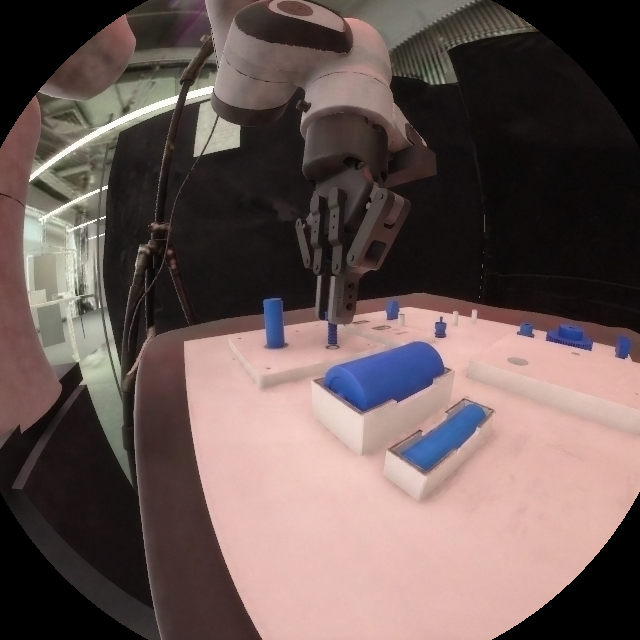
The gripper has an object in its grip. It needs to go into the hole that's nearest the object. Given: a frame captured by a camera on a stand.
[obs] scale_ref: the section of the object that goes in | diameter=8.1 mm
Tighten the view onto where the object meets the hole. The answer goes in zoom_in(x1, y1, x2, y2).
zoom_in(280, 290, 380, 390)
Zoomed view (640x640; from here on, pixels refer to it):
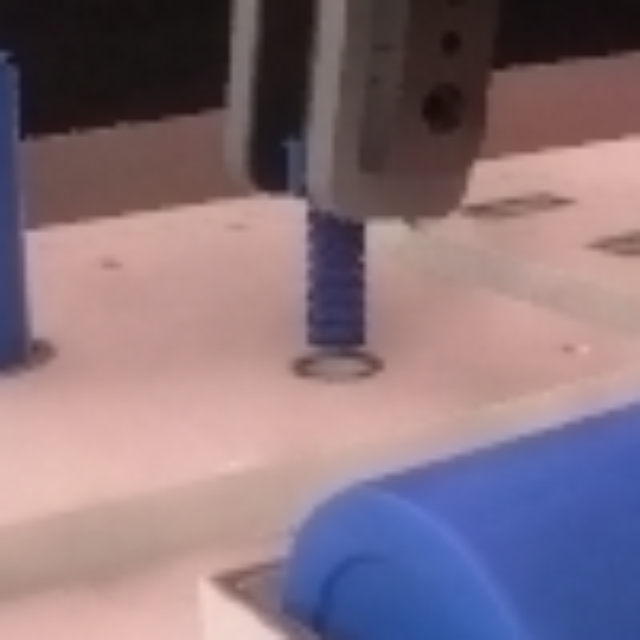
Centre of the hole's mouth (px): (336, 364)
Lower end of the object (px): (336, 342)
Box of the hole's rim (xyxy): [302, 354, 370, 375]
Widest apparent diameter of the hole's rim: 68 px
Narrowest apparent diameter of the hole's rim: 21 px
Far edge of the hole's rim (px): (336, 354)
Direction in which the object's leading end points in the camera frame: [0.01, 0.98, 0.19]
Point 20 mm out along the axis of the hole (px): (333, 215)
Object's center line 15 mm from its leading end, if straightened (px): (333, 233)
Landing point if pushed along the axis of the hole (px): (336, 350)
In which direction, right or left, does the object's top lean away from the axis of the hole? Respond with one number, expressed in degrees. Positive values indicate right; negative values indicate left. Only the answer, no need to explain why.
1
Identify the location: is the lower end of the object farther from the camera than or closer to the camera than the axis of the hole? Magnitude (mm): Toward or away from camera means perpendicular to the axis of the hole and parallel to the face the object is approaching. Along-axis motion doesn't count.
Unclear from this view: somewhere between 3 mm closer and 9 mm farther. A closer look or another angle would help.
